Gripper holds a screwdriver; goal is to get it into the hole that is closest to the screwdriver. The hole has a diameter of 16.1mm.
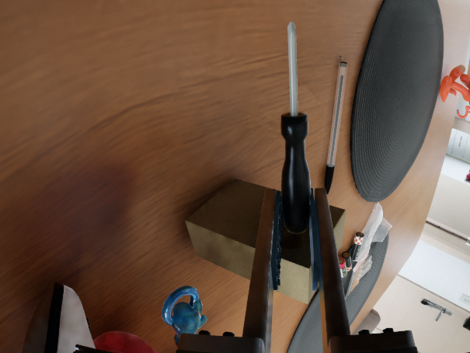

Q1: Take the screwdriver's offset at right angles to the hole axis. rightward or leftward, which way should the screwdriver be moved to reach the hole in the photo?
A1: leftward
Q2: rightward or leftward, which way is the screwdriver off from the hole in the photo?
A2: rightward
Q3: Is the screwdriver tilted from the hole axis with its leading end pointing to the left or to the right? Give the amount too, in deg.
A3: 0°
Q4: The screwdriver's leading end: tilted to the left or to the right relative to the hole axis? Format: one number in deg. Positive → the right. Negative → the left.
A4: 0
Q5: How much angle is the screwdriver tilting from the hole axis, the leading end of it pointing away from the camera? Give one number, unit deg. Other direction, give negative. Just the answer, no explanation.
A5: -3
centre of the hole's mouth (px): (289,239)
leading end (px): (296,228)
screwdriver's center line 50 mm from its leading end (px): (295,146)
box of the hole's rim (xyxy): [276, 229, 303, 249]
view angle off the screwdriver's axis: 51°
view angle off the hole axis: 47°
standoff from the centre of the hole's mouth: 6.0 mm
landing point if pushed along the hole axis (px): (297,236)
